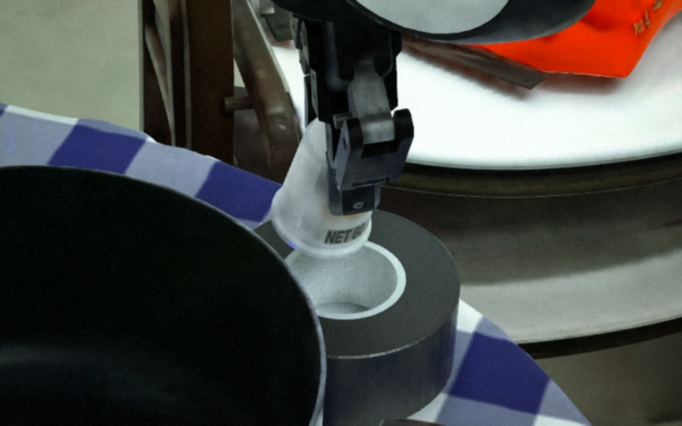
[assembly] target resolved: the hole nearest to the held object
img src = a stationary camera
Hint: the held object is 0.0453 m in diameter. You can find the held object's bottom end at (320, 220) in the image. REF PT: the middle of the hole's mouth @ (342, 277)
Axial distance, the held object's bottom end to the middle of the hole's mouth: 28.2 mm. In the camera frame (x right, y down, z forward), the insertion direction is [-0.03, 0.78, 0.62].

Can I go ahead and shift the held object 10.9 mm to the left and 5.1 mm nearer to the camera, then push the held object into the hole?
Not yet. That move goes the wrong way. Tilt the held object's back end 12° to the left and 9° further from the camera, pivoting on its leading end. Move the held object 10.9 mm to the right and 5.1 mm nearer to the camera. Then push it straight in.
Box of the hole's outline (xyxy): [287, 242, 397, 313]
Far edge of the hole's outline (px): (343, 242)
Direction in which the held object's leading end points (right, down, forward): [-0.23, 0.65, 0.73]
